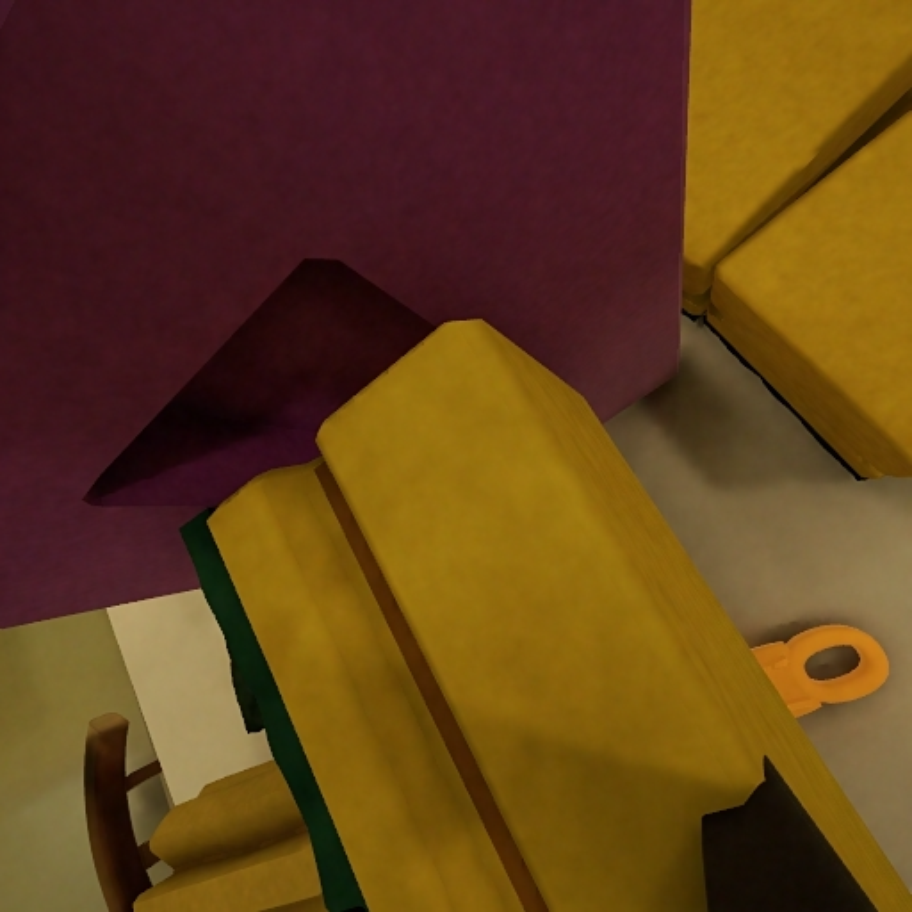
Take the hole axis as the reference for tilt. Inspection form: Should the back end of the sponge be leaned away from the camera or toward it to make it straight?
The back end should be leaned 5° toward the camera.

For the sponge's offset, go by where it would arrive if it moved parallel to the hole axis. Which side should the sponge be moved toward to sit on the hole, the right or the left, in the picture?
left
